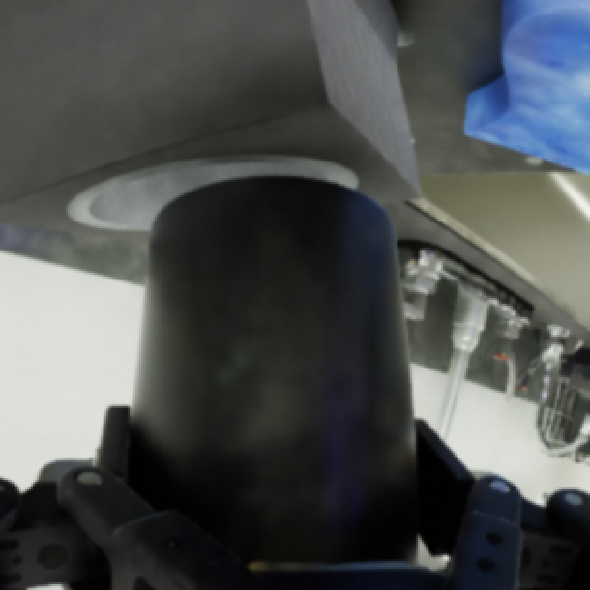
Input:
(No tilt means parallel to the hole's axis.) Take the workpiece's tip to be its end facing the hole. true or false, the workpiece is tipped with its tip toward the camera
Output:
false
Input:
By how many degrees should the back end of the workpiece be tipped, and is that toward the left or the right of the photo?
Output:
6°, toward the right.
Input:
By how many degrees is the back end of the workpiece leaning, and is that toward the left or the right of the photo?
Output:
6°, toward the left.
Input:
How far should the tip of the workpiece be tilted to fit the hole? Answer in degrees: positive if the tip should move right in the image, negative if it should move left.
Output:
-6°
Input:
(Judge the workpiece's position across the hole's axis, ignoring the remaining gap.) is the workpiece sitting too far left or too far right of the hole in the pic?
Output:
too far right
